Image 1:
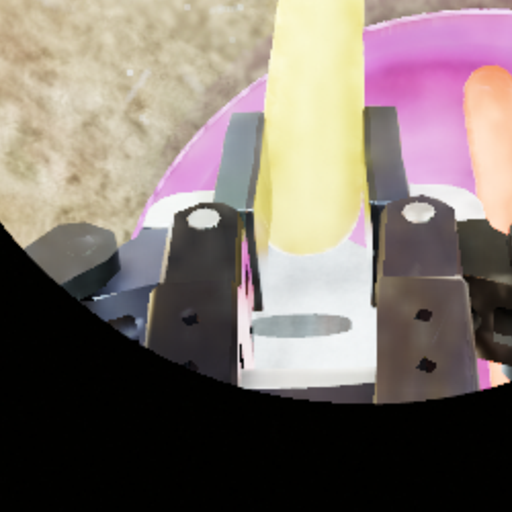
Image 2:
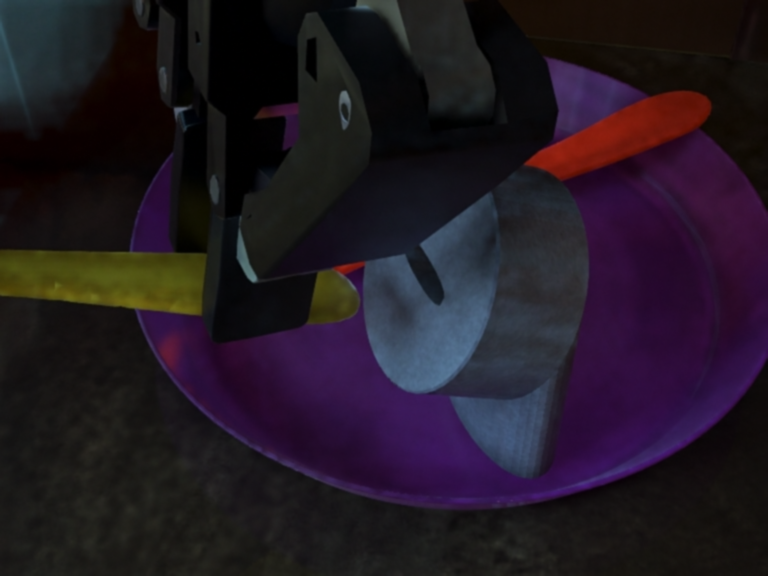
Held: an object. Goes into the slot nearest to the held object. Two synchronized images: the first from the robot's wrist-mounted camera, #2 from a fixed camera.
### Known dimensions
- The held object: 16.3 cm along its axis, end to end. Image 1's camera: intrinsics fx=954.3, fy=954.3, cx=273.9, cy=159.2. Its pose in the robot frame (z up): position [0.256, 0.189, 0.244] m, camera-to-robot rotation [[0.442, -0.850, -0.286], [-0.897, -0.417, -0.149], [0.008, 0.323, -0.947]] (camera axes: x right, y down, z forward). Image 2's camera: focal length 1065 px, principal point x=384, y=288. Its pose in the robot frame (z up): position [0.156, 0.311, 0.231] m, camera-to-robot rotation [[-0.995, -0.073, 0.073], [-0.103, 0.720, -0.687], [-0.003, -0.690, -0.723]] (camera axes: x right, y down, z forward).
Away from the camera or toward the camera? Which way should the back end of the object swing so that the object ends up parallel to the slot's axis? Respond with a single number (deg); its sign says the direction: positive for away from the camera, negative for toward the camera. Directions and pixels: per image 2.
1
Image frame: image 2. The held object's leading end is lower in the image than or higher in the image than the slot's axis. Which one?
lower
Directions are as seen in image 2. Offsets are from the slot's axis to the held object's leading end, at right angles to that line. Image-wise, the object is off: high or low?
Low
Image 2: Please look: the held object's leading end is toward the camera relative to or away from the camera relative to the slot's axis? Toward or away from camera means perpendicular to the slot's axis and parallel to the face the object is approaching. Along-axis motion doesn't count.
away
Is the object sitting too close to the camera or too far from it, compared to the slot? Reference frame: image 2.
Too far
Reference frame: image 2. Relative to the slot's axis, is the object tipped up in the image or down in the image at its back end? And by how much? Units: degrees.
down, 5°
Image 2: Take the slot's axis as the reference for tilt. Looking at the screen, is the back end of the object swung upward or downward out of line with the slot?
downward
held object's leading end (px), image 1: x=307, y=253
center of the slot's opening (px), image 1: x=300, y=325
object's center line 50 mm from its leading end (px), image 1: x=309, y=71
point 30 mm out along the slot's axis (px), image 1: x=310, y=238
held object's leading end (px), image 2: x=355, y=292
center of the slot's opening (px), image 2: x=423, y=269
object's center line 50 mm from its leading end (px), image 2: x=147, y=285
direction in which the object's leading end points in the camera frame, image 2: [0.85, 0.03, 0.52]
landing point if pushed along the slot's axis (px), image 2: x=403, y=298
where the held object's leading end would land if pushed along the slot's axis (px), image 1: x=302, y=289
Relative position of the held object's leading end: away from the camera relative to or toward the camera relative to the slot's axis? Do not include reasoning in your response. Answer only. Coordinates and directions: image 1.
away
